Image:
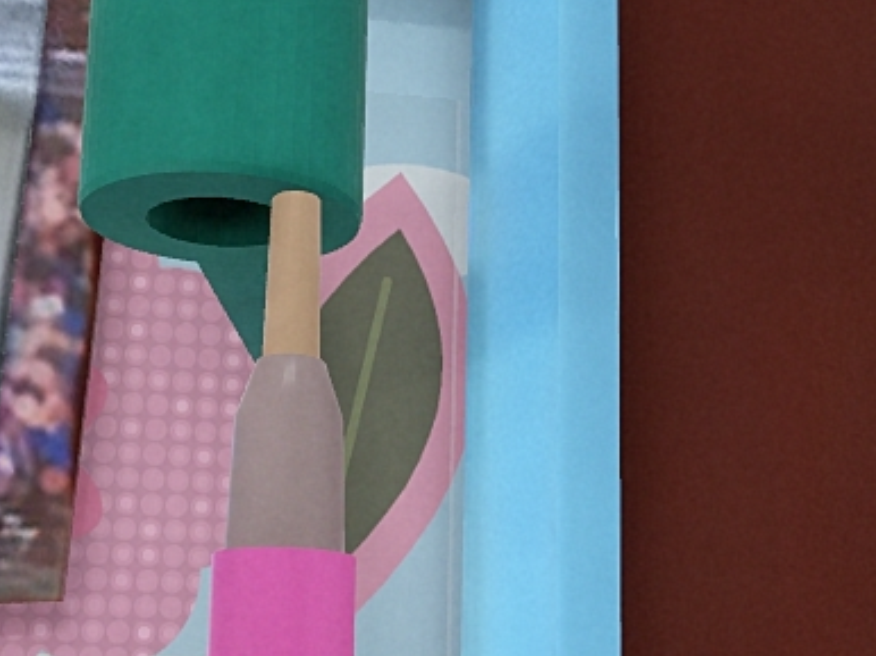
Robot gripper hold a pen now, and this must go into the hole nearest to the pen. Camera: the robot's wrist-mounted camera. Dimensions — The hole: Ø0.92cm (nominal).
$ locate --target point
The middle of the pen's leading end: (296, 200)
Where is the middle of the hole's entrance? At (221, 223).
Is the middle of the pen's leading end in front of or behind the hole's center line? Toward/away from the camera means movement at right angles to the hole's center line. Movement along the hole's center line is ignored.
in front

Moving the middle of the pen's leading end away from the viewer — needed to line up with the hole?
yes

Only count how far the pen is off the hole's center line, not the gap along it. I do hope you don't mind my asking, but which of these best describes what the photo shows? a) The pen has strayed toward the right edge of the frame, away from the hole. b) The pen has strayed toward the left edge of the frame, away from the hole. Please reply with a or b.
a

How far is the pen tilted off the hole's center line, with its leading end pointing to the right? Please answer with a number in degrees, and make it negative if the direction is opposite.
0.1

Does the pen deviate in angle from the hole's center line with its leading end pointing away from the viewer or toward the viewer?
away

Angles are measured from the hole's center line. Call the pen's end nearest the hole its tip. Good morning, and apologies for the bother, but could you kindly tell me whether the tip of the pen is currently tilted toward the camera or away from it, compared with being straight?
Away
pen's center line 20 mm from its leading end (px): (283, 576)
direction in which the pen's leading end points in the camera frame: [0.02, -0.98, 0.22]
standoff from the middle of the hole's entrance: 2.0 mm
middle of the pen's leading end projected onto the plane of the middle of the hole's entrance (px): (297, 165)
